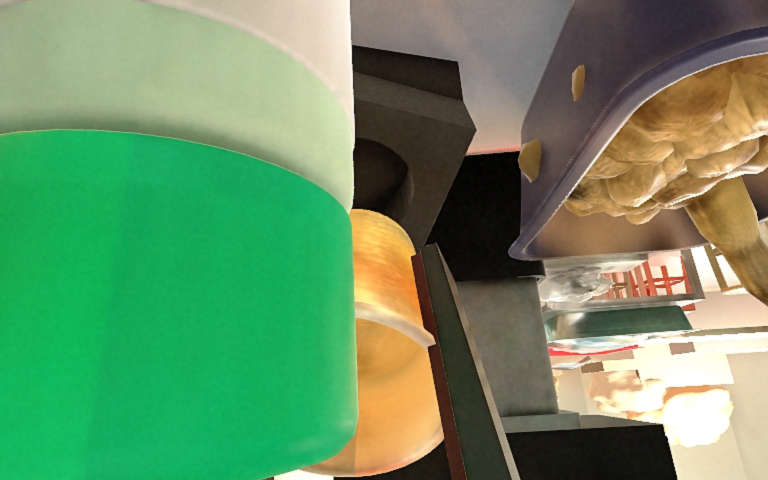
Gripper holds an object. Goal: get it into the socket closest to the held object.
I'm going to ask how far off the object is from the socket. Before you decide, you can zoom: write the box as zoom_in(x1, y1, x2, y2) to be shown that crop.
zoom_in(240, 90, 530, 380)
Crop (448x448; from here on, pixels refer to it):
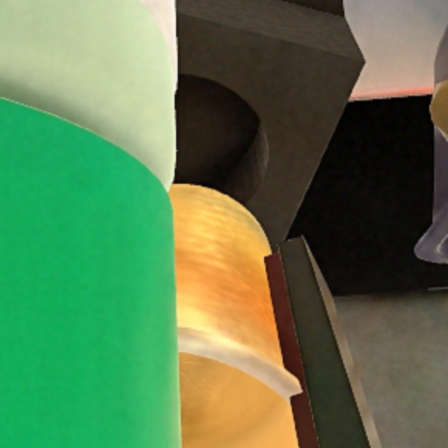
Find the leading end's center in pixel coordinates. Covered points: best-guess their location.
(182, 262)
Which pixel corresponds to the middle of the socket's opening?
(175, 158)
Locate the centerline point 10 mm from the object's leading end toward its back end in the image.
(179, 283)
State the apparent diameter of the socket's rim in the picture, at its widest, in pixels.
187
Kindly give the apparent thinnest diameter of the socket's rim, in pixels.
156
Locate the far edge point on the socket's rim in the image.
(176, 230)
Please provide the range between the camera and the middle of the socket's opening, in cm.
20.4 cm
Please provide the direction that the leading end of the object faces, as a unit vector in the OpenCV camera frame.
[0.01, -0.47, 0.88]
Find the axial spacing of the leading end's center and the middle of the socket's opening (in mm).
40.4
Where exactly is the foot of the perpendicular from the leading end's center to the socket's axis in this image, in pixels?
(175, 248)
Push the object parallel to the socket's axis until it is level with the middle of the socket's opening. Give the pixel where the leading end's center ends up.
(181, 172)
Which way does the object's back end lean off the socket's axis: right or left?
Left
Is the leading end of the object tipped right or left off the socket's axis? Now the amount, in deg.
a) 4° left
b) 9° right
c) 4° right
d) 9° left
c
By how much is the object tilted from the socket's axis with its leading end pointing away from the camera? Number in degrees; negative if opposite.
12
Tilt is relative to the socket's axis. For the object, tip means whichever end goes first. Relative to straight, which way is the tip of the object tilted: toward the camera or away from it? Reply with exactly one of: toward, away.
away
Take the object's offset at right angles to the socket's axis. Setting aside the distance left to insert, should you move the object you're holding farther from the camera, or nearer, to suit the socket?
Nearer
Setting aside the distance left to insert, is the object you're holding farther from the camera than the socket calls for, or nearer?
Farther
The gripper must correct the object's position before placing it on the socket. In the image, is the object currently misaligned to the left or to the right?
To the right
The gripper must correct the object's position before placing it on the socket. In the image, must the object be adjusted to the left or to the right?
To the left
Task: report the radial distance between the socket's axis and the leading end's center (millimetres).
5.2
